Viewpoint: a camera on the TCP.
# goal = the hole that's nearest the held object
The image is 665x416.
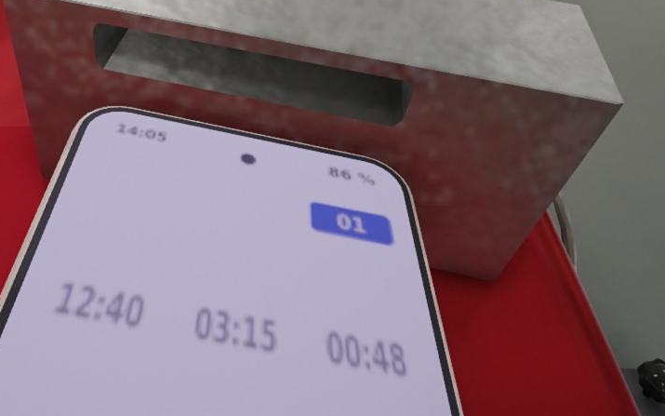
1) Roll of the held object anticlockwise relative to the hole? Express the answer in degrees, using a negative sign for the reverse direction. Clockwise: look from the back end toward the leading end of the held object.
-7

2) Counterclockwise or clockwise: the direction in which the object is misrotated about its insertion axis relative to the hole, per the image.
clockwise

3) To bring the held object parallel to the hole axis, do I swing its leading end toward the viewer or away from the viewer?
Toward

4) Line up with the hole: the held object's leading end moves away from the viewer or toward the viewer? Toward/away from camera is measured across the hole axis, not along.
Toward

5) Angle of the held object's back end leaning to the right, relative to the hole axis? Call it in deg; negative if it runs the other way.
+7

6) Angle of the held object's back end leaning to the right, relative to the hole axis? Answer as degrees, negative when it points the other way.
+7
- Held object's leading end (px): (245, 143)
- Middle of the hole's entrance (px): (246, 74)
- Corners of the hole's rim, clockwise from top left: (91, 21), (417, 83), (399, 128), (96, 67)
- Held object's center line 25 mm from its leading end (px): (239, 222)
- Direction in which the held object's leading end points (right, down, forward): [0.08, -0.64, 0.77]
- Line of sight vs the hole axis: 39°
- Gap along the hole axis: 19.1 mm
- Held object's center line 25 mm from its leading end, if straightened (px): (223, 223)
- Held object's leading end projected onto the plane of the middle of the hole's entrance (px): (258, 95)
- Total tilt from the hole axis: 8°
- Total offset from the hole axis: 7.3 mm
